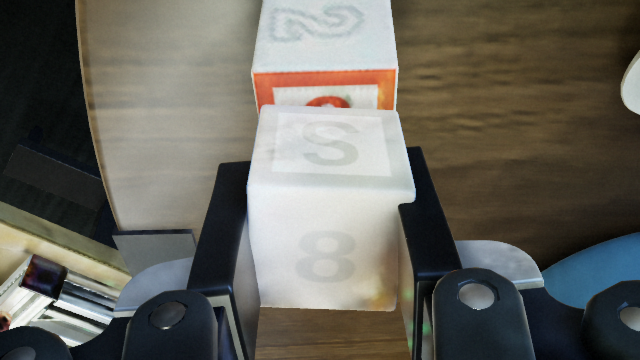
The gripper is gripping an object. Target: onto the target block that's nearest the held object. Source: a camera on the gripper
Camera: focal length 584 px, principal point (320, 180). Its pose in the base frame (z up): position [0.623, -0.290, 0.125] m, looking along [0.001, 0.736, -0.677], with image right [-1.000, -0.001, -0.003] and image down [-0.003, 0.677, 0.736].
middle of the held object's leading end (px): (325, 164)
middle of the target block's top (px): (326, 125)
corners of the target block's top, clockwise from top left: (249, 71), (399, 66), (392, 170), (266, 174)
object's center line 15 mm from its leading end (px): (326, 203)
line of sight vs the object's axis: 31.7°
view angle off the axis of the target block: 42.0°
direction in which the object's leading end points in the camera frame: [0.00, -0.55, 0.84]
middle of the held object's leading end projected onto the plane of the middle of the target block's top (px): (325, 150)
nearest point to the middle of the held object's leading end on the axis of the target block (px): (327, 139)
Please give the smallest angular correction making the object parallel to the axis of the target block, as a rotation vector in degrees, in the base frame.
[-14, 0, 0]
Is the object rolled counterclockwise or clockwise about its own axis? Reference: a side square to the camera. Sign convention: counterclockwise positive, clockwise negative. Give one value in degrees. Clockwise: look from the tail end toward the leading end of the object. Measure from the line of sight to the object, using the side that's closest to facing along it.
-4.5
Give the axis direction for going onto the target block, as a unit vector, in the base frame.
[0.00, 0.00, -1.00]
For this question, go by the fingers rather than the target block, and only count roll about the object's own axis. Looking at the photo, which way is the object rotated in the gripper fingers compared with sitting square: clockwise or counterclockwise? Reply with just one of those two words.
clockwise
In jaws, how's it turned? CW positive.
+7.9°
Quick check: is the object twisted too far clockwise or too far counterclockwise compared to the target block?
clockwise
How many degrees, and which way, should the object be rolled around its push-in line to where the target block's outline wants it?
5.7° counterclockwise.
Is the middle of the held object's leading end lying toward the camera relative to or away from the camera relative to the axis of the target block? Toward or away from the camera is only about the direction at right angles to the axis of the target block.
away
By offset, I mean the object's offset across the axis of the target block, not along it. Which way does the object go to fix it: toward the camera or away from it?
Toward the camera, 8 mm.
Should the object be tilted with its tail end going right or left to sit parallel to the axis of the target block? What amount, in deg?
0.5° left
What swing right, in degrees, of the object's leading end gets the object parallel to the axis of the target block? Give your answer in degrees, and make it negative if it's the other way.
0.5
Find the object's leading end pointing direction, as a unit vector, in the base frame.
[0.01, 0.24, -0.97]
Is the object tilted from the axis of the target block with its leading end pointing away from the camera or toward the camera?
away
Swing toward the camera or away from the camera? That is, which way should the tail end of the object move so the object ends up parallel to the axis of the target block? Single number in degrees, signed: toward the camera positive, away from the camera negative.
-14.1
